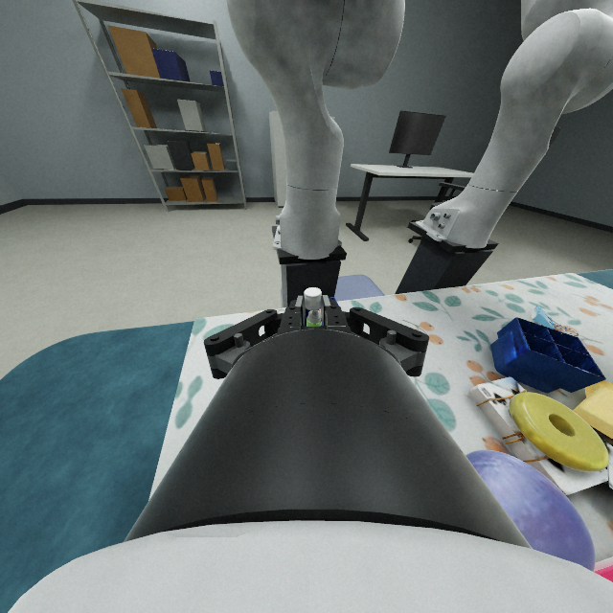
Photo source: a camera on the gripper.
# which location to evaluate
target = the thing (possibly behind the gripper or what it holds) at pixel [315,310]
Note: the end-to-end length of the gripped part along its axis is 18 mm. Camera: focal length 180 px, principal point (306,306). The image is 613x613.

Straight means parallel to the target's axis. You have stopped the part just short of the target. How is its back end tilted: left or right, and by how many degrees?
Left, 6°

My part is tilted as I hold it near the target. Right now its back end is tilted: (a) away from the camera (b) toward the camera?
a

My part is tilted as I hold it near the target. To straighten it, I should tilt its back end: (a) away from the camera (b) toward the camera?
b

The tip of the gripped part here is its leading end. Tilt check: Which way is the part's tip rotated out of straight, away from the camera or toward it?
The tip is rotated 8° toward the camera.

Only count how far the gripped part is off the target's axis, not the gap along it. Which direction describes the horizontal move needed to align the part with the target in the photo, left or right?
Right
